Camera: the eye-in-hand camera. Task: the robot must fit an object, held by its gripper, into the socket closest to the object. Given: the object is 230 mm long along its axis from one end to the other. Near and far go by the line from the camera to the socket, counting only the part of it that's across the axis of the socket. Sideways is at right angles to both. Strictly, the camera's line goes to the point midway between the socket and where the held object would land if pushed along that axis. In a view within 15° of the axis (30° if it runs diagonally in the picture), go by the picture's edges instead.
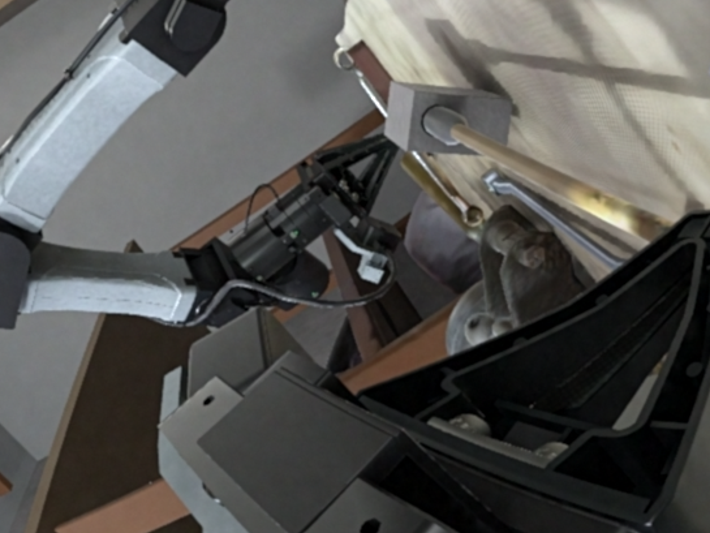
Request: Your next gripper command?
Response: It's lined up and straight, so guide it straight in.
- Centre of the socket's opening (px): x=437, y=120
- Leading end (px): x=437, y=120
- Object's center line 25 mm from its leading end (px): x=455, y=130
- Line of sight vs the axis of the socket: 20°
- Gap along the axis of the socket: 1.3 mm
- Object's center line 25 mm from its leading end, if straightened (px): x=455, y=129
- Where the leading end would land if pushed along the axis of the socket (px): x=436, y=120
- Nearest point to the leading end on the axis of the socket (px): x=437, y=121
